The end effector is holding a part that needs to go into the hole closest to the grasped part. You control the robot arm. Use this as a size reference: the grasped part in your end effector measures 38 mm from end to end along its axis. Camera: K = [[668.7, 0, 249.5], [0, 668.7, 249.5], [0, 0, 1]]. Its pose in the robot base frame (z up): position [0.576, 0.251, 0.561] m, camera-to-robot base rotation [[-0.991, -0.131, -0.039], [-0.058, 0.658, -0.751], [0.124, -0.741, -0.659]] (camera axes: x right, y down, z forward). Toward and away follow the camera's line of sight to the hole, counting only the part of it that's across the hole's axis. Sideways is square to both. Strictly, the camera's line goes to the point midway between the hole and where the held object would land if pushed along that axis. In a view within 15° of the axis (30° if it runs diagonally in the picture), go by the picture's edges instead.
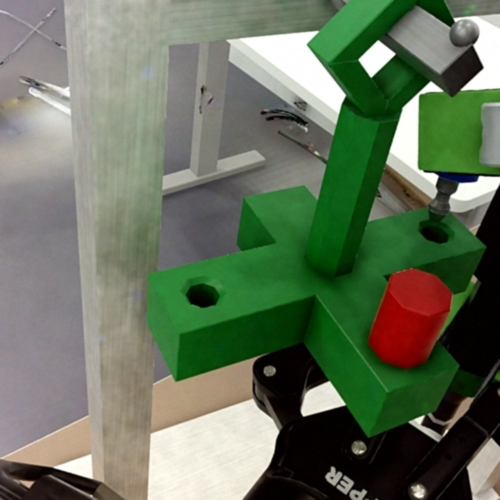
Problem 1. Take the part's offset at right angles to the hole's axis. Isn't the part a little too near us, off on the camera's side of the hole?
No

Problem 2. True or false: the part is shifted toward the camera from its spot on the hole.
False

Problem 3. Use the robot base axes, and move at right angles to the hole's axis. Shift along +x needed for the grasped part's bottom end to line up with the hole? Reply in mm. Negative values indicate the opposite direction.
-1

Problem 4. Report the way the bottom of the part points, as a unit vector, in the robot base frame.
[0.05, 0.22, -0.97]

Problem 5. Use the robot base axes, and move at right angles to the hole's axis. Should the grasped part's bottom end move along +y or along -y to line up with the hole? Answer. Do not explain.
+y

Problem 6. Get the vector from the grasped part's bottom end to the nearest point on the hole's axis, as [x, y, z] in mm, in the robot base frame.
[-1.1, 2.4, 0.0]

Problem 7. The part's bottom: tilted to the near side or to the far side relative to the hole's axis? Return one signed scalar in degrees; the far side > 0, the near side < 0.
-13

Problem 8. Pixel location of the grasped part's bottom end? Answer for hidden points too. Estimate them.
[434, 220]

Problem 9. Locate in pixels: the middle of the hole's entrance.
[436, 231]

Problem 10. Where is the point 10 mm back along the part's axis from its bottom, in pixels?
[444, 192]

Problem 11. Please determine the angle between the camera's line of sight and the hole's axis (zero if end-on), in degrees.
54 deg

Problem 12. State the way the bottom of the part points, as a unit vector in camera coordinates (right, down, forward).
[-0.19, 0.86, 0.47]

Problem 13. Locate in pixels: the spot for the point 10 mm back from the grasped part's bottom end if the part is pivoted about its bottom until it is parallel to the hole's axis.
[444, 196]

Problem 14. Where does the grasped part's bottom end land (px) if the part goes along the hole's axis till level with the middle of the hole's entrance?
[432, 226]
